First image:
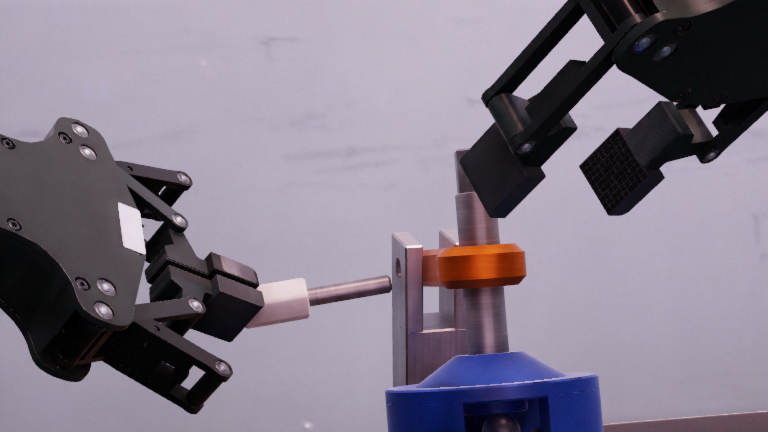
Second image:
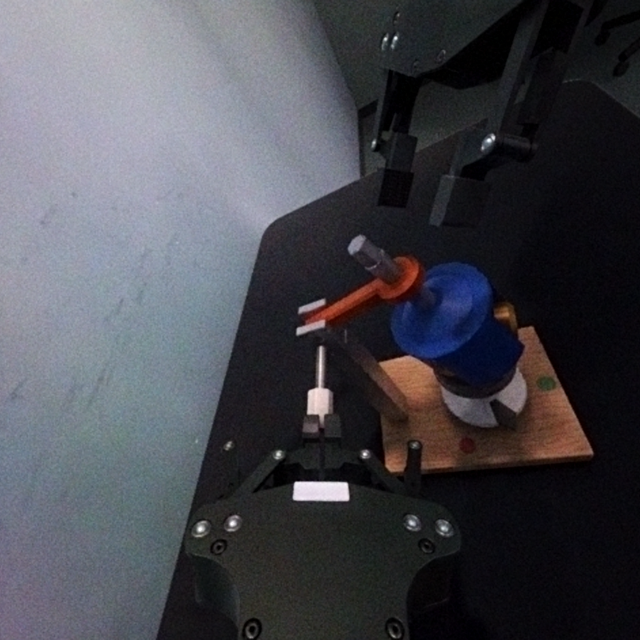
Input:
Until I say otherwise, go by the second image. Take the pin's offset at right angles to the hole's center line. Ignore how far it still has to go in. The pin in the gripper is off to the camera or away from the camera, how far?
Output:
Away from the camera, 4.1 mm.
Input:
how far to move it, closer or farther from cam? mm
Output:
closer, 4.1 mm
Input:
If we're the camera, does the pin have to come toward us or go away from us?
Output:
toward us
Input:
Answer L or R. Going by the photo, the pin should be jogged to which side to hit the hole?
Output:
L
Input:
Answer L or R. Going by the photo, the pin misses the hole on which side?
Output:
R
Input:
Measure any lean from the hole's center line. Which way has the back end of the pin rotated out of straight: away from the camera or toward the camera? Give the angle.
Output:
Away from the camera, 8°
